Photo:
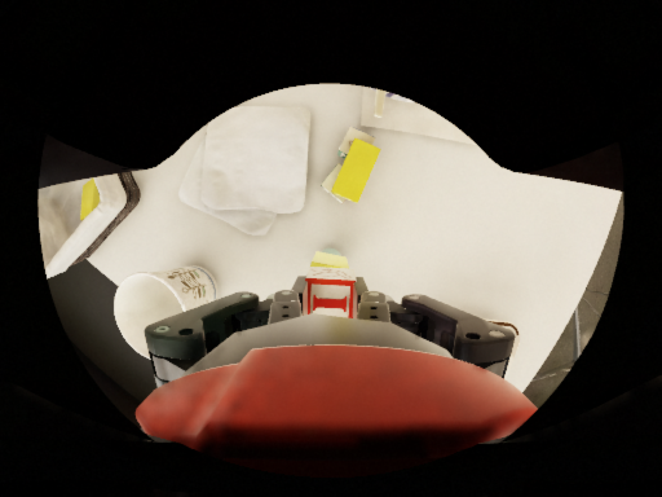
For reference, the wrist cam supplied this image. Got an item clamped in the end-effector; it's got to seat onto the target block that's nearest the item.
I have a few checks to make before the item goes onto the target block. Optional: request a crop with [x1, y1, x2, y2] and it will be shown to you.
[260, 220, 390, 350]
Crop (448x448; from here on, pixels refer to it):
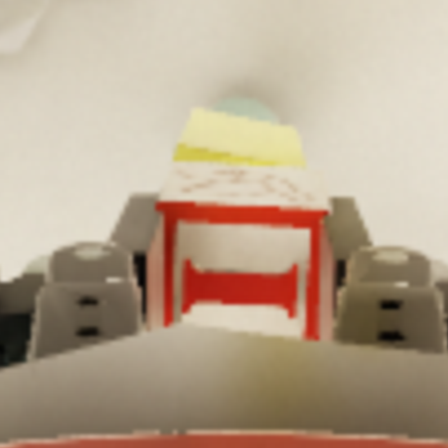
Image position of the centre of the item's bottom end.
x=244, y=238
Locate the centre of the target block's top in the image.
x=229, y=222
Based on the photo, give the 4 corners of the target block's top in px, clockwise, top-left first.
x=175, y=143, x=309, y=169, x=281, y=298, x=151, y=272
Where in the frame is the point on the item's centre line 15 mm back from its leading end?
x=242, y=261
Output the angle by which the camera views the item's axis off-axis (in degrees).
17.1°
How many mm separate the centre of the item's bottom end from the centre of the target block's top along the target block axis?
Hard to tell when looking along the axis: probably 14 to 38 mm. A side view would settle it.
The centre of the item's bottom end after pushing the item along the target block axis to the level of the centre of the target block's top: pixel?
x=244, y=214
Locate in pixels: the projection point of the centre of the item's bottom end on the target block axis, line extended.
x=227, y=246
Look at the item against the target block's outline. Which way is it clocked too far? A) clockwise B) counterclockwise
B
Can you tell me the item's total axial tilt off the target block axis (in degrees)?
2.4°
